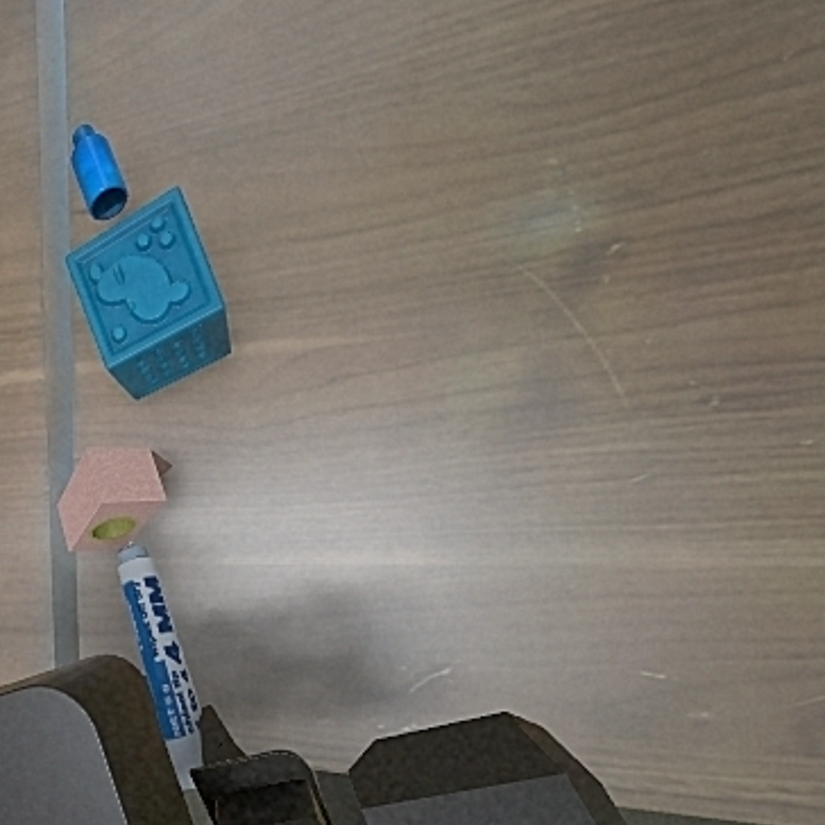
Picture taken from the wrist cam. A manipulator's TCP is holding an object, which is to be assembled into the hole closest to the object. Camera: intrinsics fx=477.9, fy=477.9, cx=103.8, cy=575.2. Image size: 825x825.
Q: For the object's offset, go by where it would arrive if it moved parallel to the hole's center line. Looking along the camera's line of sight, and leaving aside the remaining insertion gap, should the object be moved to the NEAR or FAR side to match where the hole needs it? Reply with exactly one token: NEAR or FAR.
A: NEAR
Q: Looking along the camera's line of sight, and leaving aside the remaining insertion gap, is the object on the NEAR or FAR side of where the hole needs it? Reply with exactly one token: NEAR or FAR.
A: FAR
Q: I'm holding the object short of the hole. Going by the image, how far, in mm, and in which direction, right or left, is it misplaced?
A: 5.5 mm, right
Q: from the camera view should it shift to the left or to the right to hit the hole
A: to the left
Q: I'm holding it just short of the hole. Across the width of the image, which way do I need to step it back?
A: To the left.
